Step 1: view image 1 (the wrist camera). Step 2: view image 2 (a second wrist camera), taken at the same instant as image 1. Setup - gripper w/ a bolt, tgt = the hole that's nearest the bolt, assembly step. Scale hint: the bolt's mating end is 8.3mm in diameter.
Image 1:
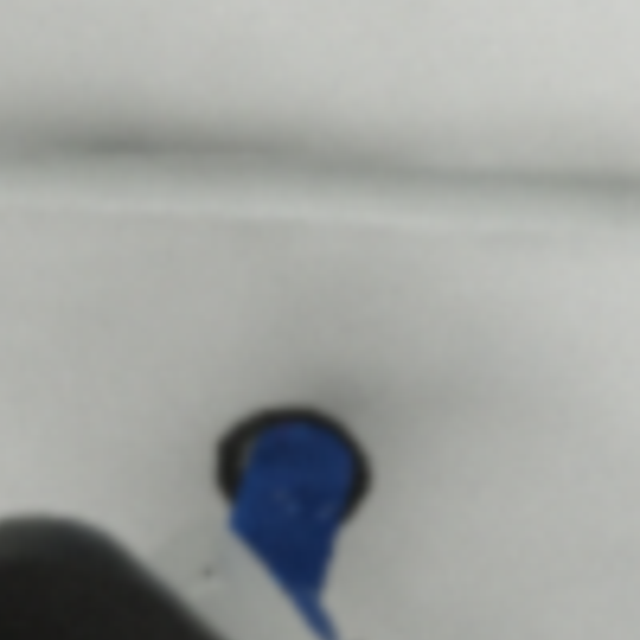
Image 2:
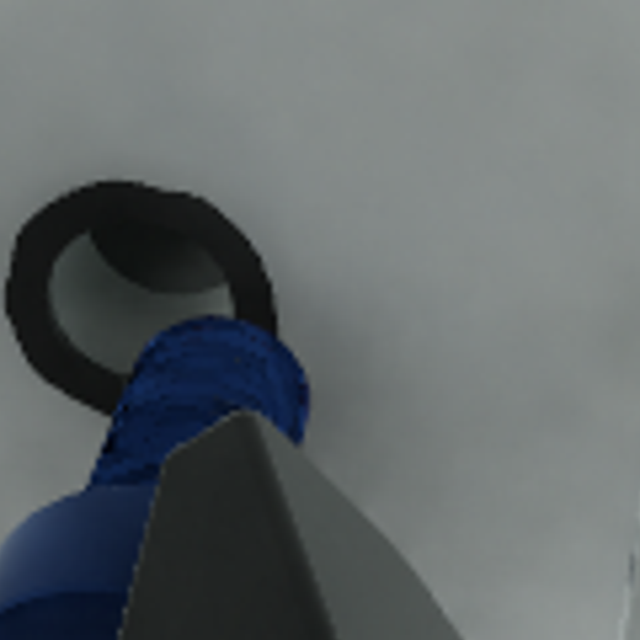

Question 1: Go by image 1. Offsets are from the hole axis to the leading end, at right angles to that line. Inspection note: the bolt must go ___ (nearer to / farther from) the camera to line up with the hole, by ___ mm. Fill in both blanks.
Farther from, 4.8 mm
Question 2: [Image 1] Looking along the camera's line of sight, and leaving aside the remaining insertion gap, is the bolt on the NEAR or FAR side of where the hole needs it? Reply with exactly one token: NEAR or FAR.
NEAR
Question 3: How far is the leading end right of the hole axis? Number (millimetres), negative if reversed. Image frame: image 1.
0.5
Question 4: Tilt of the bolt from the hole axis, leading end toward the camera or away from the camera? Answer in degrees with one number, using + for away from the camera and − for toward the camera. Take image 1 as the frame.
-1
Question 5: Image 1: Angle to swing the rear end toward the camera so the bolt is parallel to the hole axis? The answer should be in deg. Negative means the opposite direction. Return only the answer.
1
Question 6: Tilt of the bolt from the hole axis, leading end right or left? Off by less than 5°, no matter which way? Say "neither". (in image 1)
neither
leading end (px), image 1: (301, 462)
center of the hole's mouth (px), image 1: (292, 471)
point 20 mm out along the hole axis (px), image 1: (254, 635)
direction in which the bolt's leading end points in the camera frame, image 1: [0.15, -0.62, 0.77]
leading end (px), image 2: (220, 392)
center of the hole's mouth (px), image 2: (139, 305)
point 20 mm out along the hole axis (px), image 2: (55, 527)
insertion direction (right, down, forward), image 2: [0.15, -0.45, 0.88]
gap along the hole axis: 4.5 mm
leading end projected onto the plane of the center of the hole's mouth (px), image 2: (234, 346)
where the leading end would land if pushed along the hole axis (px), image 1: (309, 427)
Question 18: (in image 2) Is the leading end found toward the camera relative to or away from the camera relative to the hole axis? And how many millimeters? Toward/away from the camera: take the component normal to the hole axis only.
0.5 mm away
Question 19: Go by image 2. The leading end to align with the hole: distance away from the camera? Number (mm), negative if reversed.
-0.5
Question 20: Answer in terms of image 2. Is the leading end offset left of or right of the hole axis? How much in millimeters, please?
4.8 mm right
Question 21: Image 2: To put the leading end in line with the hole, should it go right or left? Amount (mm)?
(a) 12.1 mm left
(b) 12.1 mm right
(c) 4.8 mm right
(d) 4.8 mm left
d
